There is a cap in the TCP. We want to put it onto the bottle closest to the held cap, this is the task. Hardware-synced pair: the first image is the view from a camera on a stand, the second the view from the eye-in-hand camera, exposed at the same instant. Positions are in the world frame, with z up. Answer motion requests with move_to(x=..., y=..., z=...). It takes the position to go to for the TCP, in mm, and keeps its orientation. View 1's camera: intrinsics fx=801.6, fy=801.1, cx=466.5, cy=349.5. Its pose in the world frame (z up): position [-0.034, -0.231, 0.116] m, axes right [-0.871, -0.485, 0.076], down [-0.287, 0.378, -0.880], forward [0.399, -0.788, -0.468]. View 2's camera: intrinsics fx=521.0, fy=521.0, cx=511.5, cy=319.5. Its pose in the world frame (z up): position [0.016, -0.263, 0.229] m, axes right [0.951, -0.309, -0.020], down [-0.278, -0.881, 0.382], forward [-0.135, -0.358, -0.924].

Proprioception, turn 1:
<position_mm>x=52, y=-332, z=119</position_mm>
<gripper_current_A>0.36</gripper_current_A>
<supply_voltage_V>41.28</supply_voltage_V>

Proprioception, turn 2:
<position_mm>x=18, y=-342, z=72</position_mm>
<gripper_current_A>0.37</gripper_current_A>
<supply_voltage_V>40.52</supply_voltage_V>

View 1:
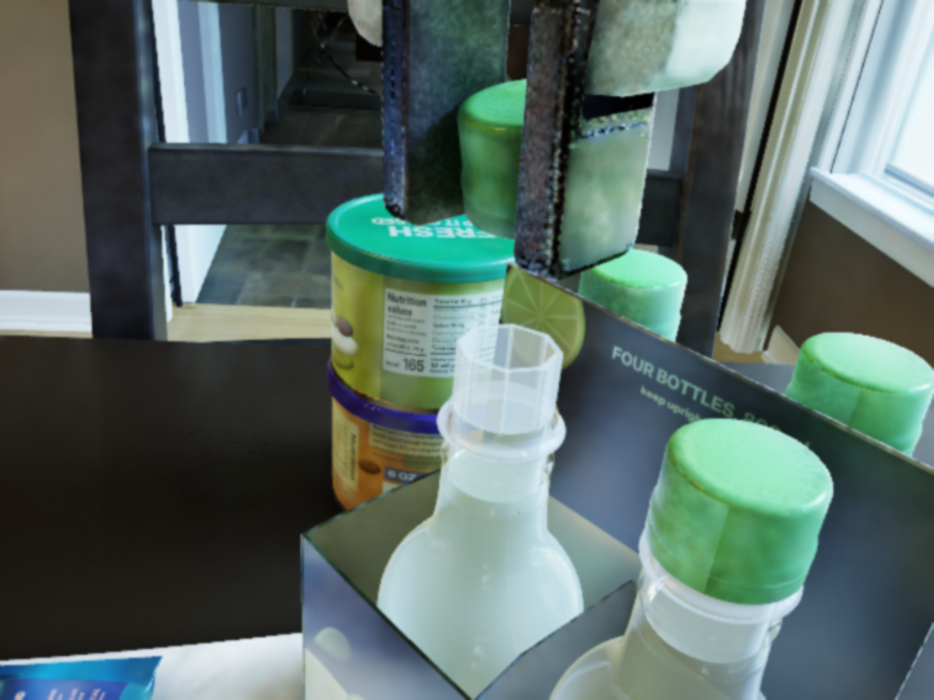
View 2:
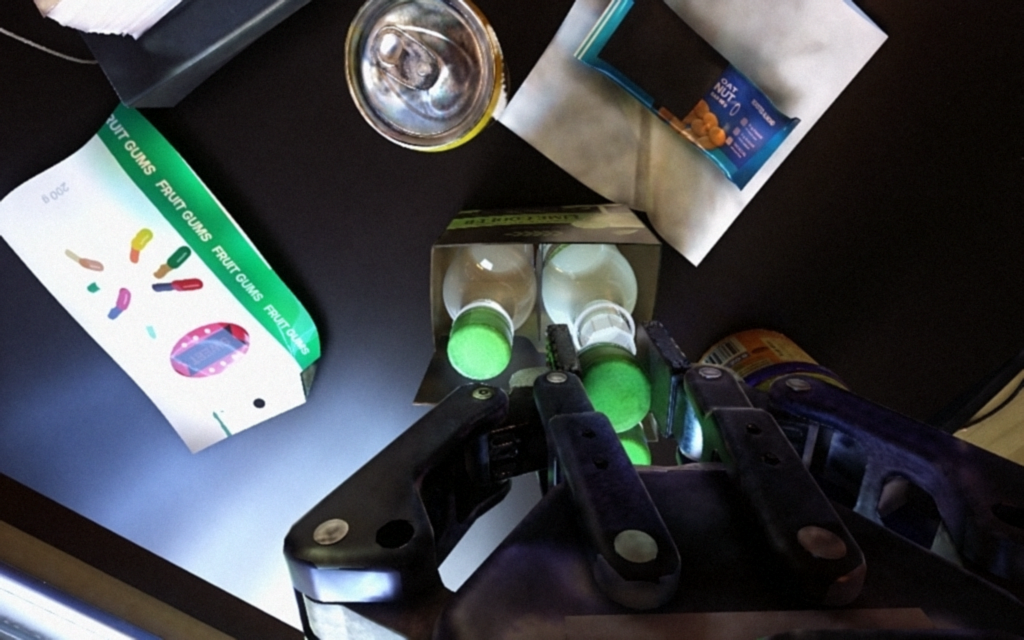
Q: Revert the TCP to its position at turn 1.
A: move_to(x=52, y=-332, z=119)
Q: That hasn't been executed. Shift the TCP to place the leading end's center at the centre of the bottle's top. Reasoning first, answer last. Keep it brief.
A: Now at x=18, y=-342, z=72
Move by x=6, y=-7, z=-32
x: 18 + 6 = 24
y: -342 - 7 = -349
z: 72 - 32 = 40
Final answer: move_to(x=24, y=-349, z=40)
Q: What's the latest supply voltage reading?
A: 40.52 V
